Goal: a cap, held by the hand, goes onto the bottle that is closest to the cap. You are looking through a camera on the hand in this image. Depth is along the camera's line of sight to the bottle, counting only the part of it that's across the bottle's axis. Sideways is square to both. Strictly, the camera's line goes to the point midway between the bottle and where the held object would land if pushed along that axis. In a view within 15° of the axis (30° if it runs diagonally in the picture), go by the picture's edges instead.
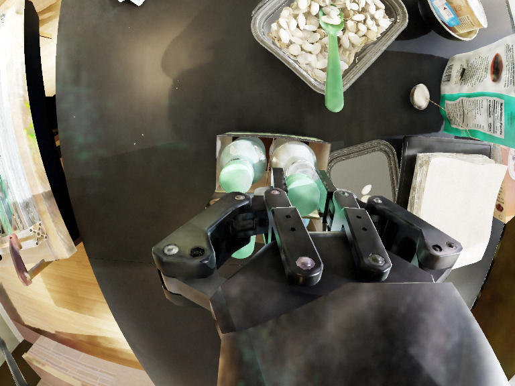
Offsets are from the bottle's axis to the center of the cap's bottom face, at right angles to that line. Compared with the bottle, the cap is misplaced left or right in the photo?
Left
